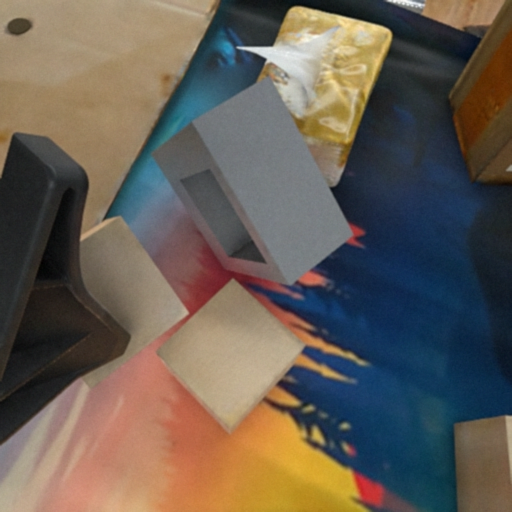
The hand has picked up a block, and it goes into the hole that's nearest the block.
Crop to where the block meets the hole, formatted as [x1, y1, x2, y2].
[60, 40, 340, 320]
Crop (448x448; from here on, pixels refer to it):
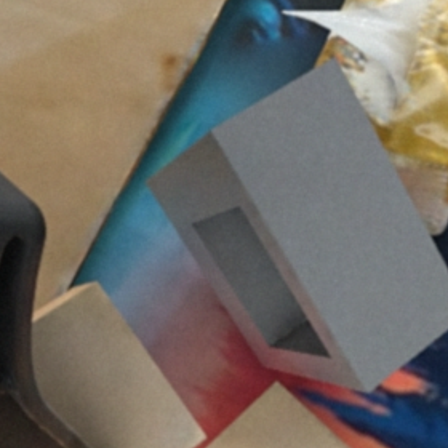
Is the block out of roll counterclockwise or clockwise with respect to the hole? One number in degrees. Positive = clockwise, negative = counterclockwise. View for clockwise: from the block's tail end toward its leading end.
-0.5
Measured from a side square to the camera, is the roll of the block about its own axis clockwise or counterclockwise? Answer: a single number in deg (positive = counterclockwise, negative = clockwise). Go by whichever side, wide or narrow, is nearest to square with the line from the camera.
-8.9
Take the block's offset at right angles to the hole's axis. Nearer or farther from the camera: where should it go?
farther
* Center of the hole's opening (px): [256, 286]
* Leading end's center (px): [135, 356]
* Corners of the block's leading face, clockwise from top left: [74, 286], [97, 280], [207, 437], [164, 412]
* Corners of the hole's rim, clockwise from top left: [191, 223], [239, 205], [332, 358], [269, 347]
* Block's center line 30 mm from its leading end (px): [59, 409]
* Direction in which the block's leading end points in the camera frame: [0.75, -0.58, 0.32]
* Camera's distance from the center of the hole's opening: 26.2 cm
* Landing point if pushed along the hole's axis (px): [253, 275]
